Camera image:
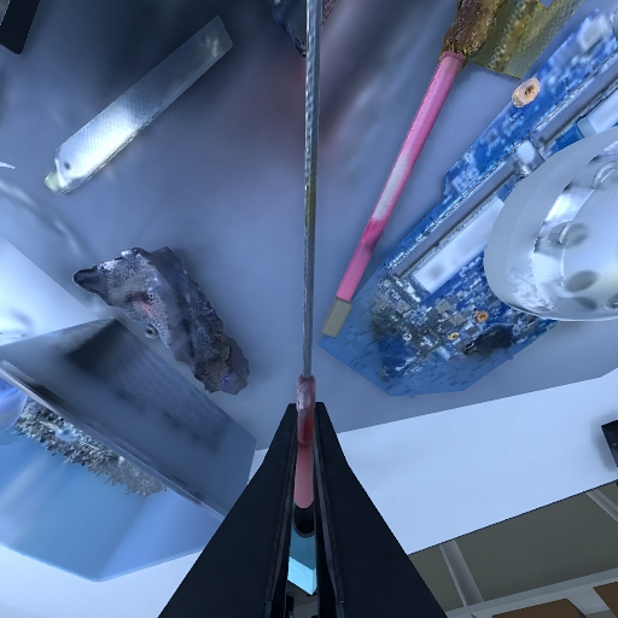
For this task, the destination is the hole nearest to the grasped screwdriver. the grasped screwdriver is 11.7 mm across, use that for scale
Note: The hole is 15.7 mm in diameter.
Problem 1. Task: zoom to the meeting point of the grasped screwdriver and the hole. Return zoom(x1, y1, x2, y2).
zoom(240, 450, 370, 580)
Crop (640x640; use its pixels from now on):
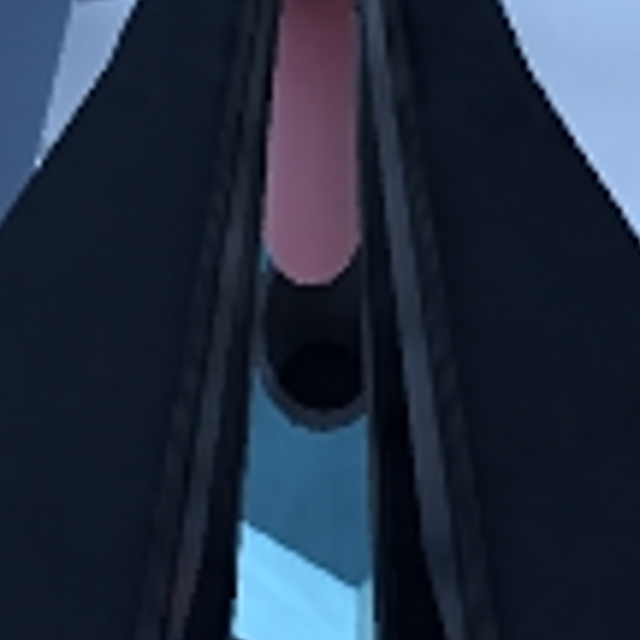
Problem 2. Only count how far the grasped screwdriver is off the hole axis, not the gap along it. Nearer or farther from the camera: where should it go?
farther
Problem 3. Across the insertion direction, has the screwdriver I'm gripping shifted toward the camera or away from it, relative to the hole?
It has shifted toward the camera.
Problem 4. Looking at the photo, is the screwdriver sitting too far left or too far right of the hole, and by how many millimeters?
Too far left, 1.7 mm
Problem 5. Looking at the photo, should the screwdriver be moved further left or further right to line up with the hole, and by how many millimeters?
Further right, 1.7 mm
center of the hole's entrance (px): (324, 320)
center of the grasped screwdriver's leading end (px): (311, 230)
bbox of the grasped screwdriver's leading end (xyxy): [265, 173, 358, 293]
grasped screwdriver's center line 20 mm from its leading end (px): (314, 115)
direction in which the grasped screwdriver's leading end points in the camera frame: [-0.02, 0.95, 0.31]
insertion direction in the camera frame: [-0.02, 0.95, 0.32]
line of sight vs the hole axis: 23°
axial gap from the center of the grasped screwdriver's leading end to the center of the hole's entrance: 23.0 mm
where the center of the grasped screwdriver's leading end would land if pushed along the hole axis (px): (310, 341)
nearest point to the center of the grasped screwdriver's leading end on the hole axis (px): (326, 209)
